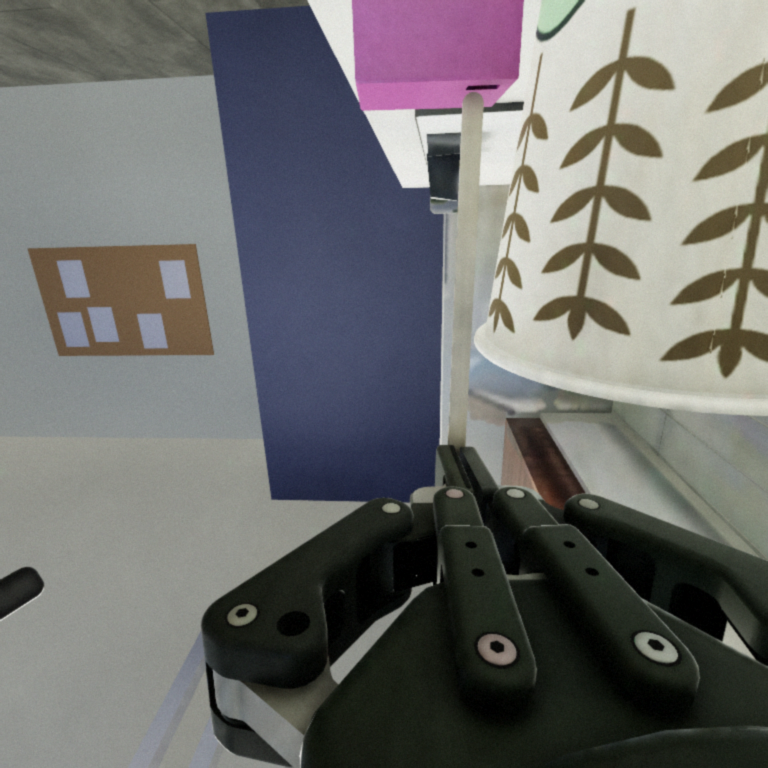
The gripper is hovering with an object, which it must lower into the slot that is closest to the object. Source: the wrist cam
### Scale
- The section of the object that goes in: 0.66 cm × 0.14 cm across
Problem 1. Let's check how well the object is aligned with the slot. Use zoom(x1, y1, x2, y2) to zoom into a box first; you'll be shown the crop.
zoom(420, 50, 540, 170)
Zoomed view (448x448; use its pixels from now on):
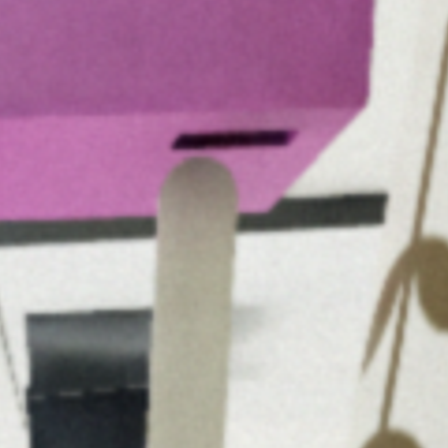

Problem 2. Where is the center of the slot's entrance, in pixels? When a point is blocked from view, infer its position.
(234, 140)

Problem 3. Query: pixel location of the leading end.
(199, 158)

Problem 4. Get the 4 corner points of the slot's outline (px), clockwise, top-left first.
(179, 133), (302, 129), (288, 146), (169, 149)

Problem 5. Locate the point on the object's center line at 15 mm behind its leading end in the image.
(190, 355)

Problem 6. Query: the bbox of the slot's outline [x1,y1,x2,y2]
[169, 129, 302, 149]

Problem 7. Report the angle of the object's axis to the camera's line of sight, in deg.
71 deg

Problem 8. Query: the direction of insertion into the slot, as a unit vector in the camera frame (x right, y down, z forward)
[-0.03, -0.94, -0.34]

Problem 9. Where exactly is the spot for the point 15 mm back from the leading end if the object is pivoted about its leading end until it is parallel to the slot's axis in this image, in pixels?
(192, 359)

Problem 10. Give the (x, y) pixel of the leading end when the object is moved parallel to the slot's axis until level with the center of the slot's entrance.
(200, 139)

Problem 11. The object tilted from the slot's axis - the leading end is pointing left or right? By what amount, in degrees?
Right, 1 deg

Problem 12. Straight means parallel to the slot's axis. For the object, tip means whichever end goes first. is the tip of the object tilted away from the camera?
yes

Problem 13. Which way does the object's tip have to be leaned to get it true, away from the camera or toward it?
Toward

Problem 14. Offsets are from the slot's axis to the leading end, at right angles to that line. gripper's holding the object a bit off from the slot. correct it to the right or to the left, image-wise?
to the right

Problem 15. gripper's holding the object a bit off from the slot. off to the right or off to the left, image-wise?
to the left

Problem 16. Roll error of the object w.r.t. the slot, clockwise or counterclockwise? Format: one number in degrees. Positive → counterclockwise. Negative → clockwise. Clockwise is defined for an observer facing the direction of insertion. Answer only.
-2

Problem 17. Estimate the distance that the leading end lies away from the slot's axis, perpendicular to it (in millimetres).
3 mm
